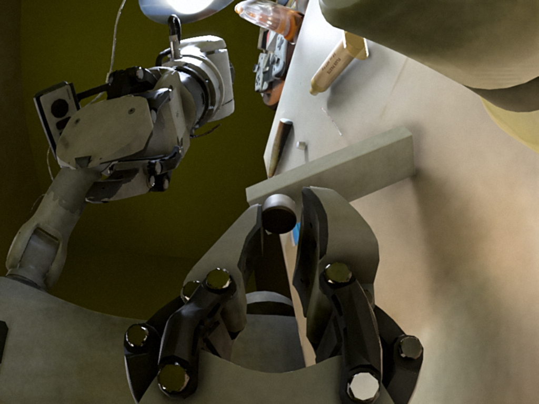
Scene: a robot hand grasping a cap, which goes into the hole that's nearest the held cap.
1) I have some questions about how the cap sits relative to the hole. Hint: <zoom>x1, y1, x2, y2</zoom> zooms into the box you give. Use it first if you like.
<zoom>230, 150, 330, 250</zoom>
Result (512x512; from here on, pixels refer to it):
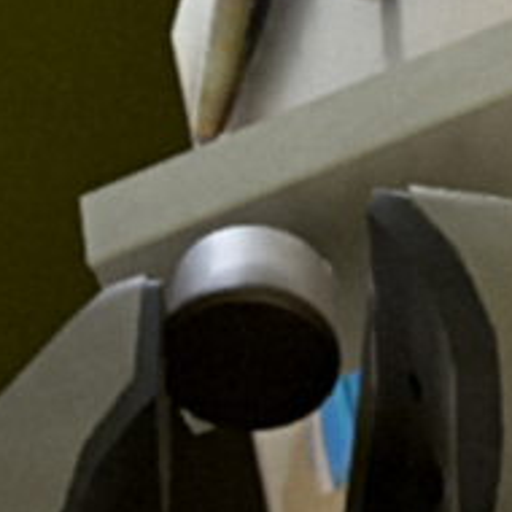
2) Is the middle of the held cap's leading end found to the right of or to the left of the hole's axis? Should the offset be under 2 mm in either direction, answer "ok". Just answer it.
ok
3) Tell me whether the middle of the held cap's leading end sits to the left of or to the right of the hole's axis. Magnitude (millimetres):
Left, 0.5 mm
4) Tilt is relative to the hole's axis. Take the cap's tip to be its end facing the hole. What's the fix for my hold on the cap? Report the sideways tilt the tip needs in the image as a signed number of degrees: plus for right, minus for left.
-11°
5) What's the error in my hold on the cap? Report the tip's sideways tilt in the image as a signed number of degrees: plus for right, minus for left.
11°
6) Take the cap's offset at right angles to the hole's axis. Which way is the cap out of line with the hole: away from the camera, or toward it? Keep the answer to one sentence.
It is out of line toward the camera.
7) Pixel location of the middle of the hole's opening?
(261, 301)
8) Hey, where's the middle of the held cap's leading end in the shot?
(253, 290)
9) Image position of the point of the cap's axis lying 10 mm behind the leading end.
(247, 361)
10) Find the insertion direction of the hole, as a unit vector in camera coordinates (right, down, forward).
[-0.13, -0.63, 0.77]
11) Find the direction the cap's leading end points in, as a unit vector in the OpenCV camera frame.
[0.07, -0.61, 0.79]
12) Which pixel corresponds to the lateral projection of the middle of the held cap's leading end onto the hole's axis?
(275, 357)
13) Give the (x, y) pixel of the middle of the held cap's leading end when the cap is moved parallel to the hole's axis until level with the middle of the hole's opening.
(239, 234)
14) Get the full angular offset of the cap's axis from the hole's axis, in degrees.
12 degrees
